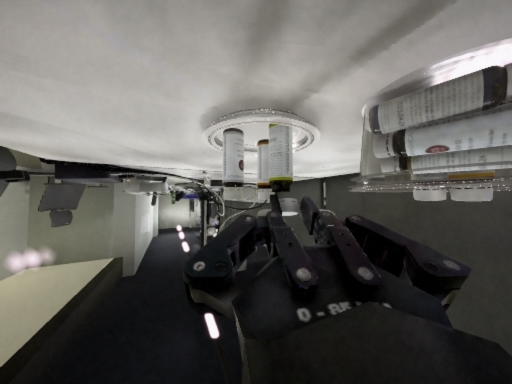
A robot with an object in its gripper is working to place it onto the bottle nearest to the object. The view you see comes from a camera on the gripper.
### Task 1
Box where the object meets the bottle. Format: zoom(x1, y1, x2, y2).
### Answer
zoom(220, 160, 320, 260)
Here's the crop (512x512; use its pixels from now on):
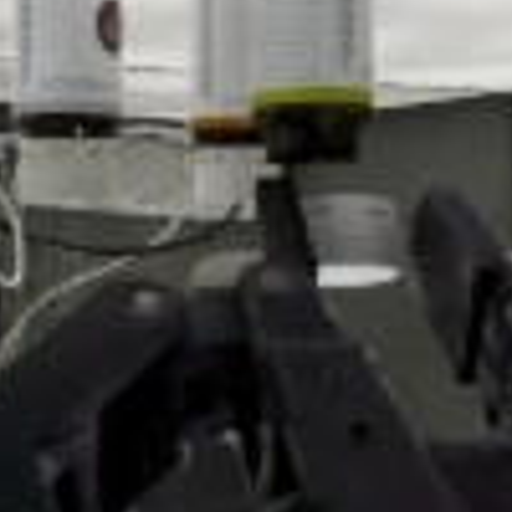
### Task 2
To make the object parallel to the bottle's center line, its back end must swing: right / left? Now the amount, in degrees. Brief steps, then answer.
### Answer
Leading end at x=342, y=208
10 mm back along its center line: x=344, y=258
If it were straight, that would be at x=342, y=259
The difference has a component of 1.9 px right
At about 5.19 px/mm, that's 1.9 / 5.19 = 0.4 mm
Its back end leans asin(0.4 / 10) = 2° that way, so its leading end points left
=> 2 degrees left
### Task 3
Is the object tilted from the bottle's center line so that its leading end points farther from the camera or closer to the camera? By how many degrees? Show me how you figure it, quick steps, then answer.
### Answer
If it were straight, the object would be seen about 91° from end-on
It's seen about 75° from end-on
Its back end leans 91 - 75 = 16° closer to the camera, so its leading end points farther from the camera
=> 16 degrees farther
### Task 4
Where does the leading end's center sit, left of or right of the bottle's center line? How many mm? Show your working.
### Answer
Leading end at x=342, y=208, bottle at x=311, y=163
Gap along the axis ≈ 8.9 mm
Pushed straight on, it lands at x=342, y=163
Its miss has a component of 31.0 px right
Scale that way ≈ 5.13 px/mm
Offset = 31.0 / 5.13 = 6.0 mm
=> 6.0 mm right
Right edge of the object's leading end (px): x=396, y=206
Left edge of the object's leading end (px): x=289, y=210
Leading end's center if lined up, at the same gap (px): x=311, y=208
